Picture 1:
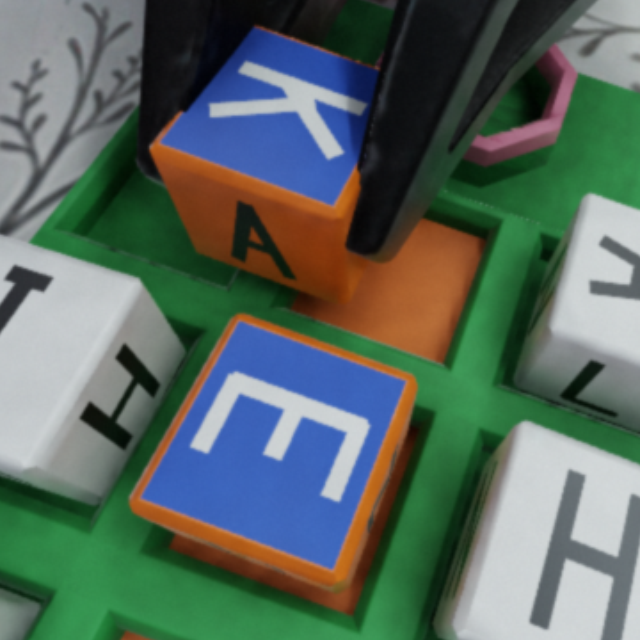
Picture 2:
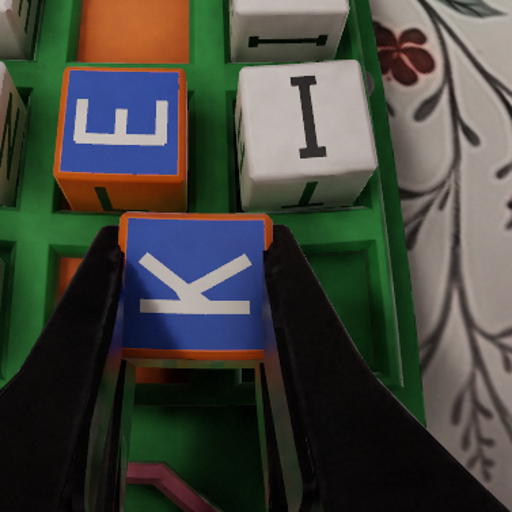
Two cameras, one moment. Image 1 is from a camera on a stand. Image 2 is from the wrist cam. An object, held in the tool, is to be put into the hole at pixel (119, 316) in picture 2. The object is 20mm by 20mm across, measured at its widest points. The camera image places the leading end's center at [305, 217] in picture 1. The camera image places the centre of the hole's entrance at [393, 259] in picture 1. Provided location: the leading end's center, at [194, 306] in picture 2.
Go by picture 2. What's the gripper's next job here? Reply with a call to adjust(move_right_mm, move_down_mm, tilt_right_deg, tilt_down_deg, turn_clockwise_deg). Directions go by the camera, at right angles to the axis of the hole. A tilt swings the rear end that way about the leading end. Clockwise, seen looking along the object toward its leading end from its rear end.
adjust(-11.6, 1.3, -1, 0, -1)
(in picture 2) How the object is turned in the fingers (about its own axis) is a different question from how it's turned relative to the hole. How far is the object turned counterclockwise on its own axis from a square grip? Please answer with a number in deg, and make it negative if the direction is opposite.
-1
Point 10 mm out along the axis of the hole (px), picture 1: [397, 220]
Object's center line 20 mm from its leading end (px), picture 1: [288, 109]
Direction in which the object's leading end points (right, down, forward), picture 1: [-0.13, 0.49, 0.86]
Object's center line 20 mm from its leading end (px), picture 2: [195, 283]
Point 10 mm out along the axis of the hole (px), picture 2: [113, 307]
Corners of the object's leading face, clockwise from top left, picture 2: [130, 243], [260, 245], [262, 368], [124, 366]
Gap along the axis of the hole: 5 mm
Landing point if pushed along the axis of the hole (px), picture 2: [194, 311]
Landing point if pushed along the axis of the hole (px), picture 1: [308, 238]
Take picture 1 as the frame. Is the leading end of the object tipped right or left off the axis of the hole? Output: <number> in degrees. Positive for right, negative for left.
1
